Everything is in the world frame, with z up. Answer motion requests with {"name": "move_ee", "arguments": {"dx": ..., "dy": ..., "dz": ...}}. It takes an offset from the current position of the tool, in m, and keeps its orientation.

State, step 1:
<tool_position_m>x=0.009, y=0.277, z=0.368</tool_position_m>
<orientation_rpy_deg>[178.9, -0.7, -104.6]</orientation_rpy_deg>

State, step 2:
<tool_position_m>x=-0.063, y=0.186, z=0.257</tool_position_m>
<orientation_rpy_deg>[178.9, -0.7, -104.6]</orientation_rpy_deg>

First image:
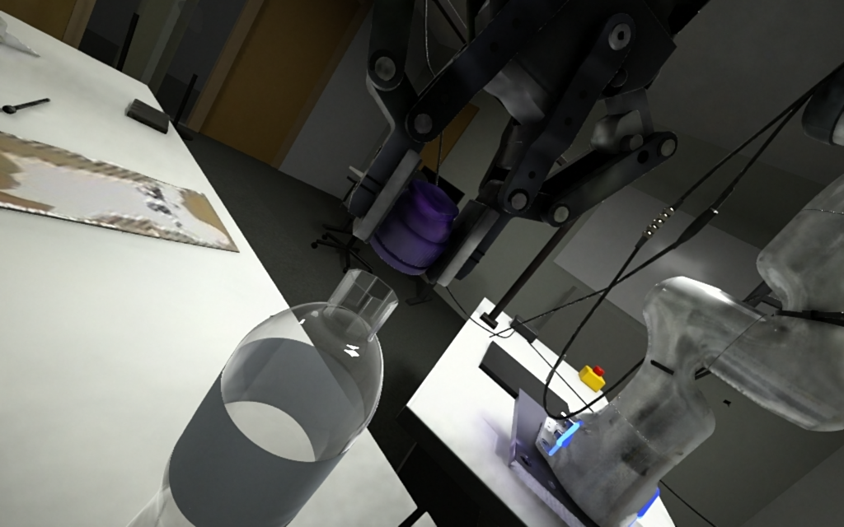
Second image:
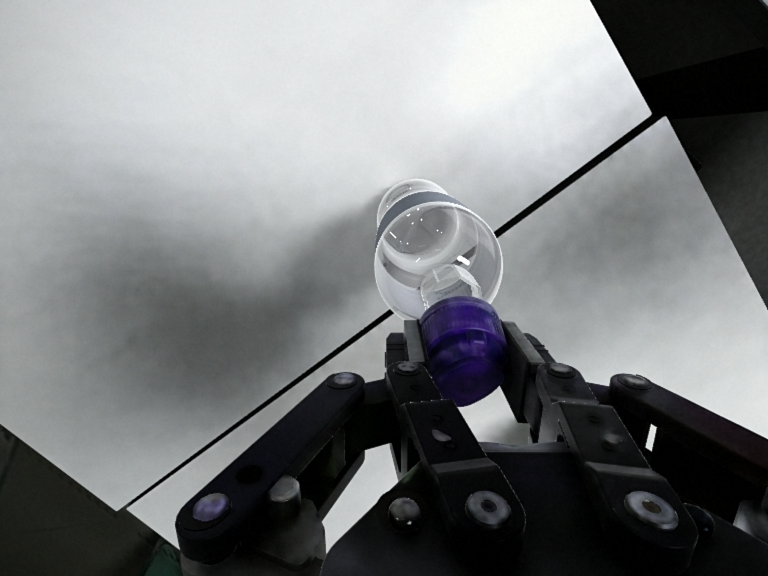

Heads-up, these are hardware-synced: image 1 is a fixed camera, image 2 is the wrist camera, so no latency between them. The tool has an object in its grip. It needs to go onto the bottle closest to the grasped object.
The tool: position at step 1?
x=0.009, y=0.277, z=0.368
